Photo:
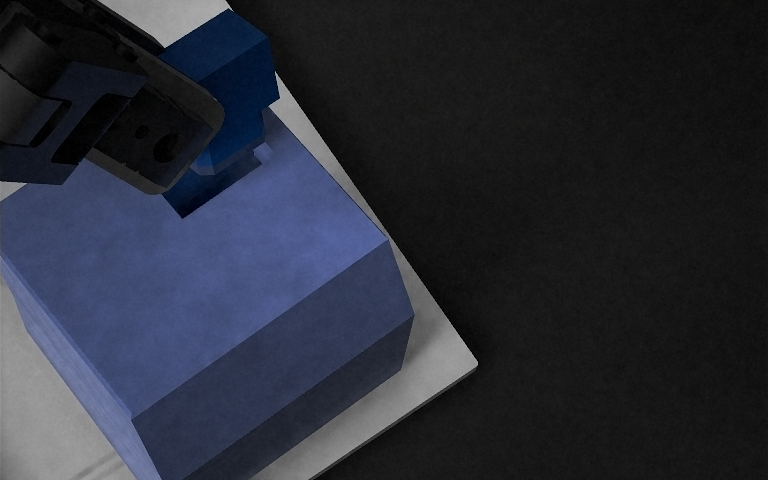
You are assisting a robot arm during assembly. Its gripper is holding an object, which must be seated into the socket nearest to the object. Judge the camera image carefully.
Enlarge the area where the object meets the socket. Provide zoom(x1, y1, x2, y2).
zoom(60, 10, 390, 340)
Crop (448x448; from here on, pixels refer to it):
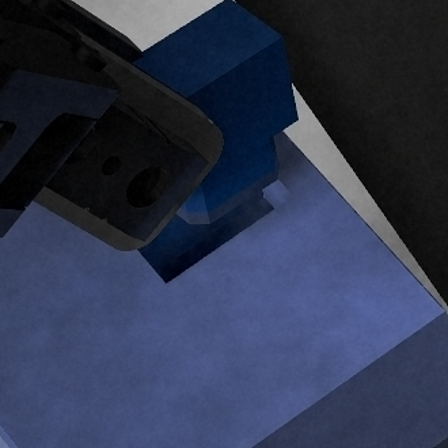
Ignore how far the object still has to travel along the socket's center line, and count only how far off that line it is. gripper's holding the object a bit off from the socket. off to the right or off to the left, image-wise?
to the right
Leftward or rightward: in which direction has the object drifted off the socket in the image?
Rightward
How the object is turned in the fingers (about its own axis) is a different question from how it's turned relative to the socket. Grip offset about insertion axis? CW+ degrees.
-7°
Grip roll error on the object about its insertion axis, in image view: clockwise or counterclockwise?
counterclockwise
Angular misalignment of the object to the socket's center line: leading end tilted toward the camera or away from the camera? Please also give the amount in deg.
10° toward
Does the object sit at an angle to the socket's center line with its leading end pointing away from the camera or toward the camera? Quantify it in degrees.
10° toward
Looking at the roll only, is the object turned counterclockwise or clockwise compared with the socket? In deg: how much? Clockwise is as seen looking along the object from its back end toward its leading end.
7° counterclockwise
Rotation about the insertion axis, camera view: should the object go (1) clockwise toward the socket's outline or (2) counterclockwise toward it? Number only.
1
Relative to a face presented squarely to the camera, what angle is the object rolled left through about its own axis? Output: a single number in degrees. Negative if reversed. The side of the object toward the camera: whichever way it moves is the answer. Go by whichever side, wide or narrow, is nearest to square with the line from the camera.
-30
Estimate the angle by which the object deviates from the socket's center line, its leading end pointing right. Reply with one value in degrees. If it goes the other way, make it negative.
-7
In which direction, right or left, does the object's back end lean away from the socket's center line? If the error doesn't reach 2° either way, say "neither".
Right
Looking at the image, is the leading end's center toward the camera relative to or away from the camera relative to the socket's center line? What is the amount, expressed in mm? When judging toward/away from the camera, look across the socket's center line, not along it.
1.7 mm toward
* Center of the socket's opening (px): [203, 210]
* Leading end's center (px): [226, 188]
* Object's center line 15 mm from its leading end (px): [209, 111]
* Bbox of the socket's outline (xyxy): [115, 137, 293, 283]
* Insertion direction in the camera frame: [0.19, 0.54, 0.82]
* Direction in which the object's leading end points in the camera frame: [0.12, 0.70, 0.70]
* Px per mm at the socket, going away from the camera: 5.5
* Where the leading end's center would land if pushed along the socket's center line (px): [234, 207]
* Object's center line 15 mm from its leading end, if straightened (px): [202, 128]
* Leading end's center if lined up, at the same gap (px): [195, 190]
